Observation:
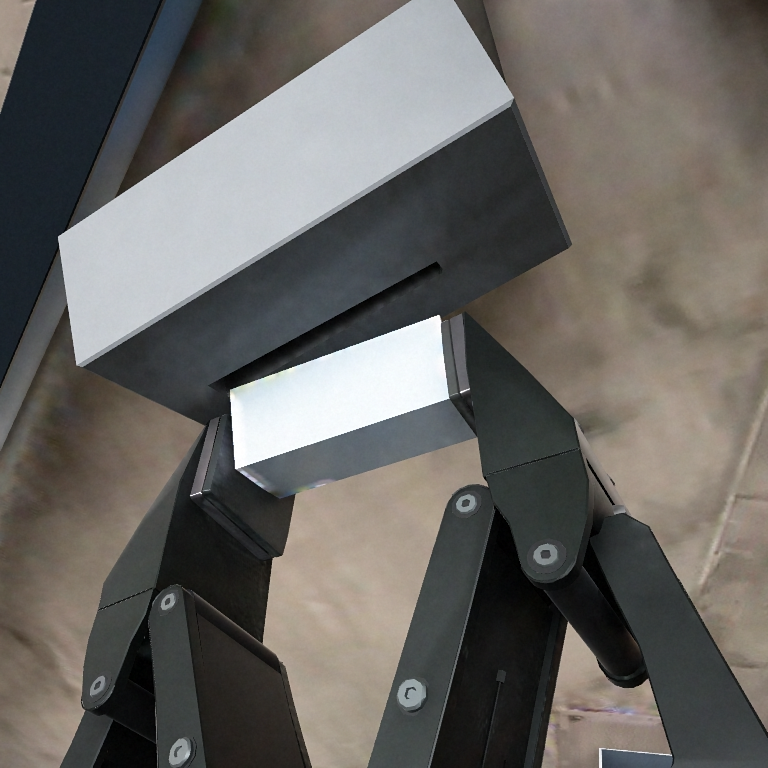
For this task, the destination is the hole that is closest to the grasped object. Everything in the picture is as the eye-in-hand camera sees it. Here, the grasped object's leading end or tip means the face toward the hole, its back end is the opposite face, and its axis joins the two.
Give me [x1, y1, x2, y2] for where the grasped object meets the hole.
[100, 110, 560, 570]
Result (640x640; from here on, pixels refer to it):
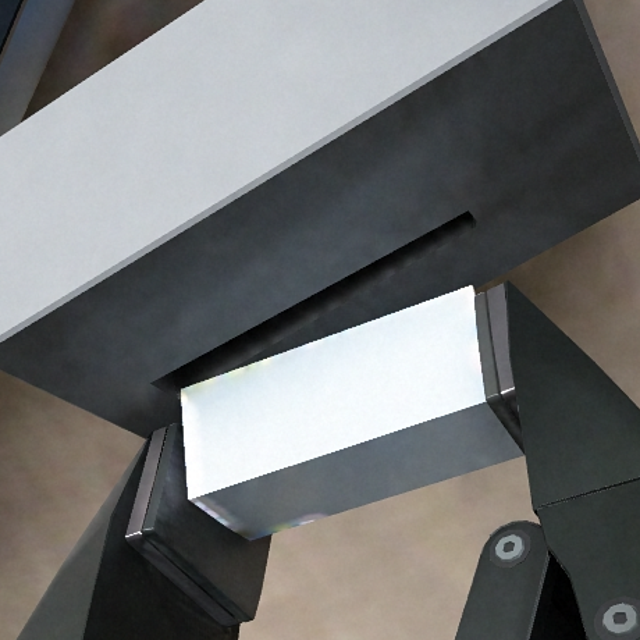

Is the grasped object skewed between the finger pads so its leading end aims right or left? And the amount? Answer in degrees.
Right, 1 degree

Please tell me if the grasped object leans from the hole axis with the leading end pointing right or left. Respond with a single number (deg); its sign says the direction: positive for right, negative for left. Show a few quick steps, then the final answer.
Leading end at (320, 339)
10 mm back along its center line: (326, 399)
If it were straight, that would be at (340, 397)
The difference has a component of 14.0 px left
At about 7.2 px/mm, that's 14.0 / 7.2 = 1.9 mm
Its back end leans asin(1.9 / 10) = 11° that way, so its leading end points right
Answer: 11

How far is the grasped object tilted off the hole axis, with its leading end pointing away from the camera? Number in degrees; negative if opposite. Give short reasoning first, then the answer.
Leading end at (320, 339)
10 mm back along its center line: (326, 399)
If it were straight, that would be at (340, 397)
The difference has a component of 1.2 px towards the camera
At about 3.45 px/mm, that's 1.2 / 3.45 = 0.3 mm
Its back end leans asin(0.3 / 10) = 2° that way, so its leading end points away from the camera
Answer: 2

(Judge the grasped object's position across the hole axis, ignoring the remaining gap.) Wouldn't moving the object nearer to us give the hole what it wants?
Yes

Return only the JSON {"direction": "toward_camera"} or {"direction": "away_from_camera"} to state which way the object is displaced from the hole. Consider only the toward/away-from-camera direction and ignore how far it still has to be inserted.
{"direction": "away_from_camera"}

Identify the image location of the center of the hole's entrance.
(310, 306)

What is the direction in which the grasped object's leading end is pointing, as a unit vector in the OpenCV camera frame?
[-0.12, -0.85, 0.51]

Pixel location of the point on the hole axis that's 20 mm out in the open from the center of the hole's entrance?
(350, 422)

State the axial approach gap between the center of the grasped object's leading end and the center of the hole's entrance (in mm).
5.1 mm

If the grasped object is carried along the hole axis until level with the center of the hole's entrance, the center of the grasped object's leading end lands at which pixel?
(310, 312)
